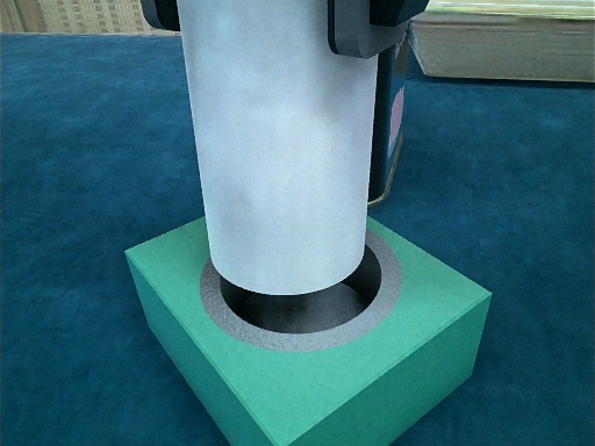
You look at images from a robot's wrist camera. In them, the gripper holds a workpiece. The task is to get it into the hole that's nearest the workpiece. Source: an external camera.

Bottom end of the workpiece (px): [287, 245]
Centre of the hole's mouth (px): [300, 272]
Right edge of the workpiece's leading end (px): [363, 242]
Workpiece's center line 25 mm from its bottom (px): [285, 171]
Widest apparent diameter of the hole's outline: 162 px
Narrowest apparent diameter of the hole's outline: 108 px
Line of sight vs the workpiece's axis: 55°
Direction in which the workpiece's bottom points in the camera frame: [0.01, 0.84, 0.54]
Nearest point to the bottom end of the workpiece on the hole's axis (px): [299, 256]
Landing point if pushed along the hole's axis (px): [288, 261]
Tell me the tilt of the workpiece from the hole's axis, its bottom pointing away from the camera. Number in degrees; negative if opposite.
-3
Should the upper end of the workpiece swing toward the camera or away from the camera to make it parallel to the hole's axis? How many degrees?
3° toward
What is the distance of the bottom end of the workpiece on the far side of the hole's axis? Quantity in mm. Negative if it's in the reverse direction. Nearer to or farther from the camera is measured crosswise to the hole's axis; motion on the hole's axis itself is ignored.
5.6
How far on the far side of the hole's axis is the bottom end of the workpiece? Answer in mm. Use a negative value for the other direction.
5.6
